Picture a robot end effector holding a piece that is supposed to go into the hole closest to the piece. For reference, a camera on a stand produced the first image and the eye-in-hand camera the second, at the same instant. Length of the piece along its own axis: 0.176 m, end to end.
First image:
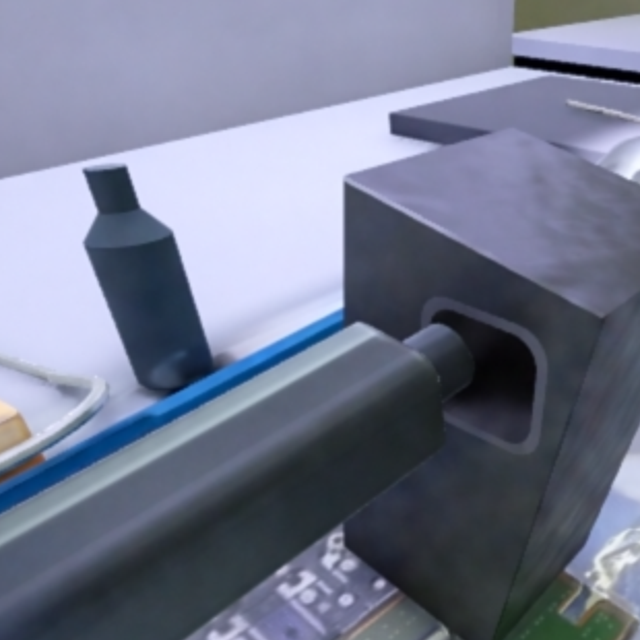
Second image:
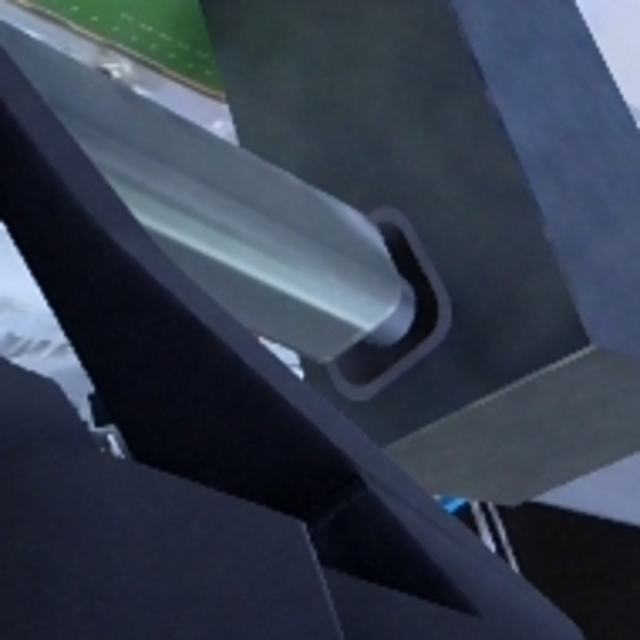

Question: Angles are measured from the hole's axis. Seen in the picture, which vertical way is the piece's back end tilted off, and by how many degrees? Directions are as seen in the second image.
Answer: Up, 8°

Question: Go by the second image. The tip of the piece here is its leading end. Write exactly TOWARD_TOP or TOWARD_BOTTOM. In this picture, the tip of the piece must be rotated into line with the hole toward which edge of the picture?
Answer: TOWARD_TOP

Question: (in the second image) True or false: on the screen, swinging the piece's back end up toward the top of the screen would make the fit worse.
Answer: True

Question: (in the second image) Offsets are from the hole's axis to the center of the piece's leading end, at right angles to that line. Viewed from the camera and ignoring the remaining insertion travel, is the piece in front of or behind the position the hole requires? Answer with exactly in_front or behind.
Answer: in_front

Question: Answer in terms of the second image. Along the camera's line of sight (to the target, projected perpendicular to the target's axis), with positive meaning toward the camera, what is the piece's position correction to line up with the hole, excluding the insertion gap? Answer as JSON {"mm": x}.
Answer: {"mm": -5.0}

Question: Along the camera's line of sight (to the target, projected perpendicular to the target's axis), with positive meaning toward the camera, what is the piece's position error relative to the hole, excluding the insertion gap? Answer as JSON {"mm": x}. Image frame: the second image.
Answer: {"mm": 5.0}
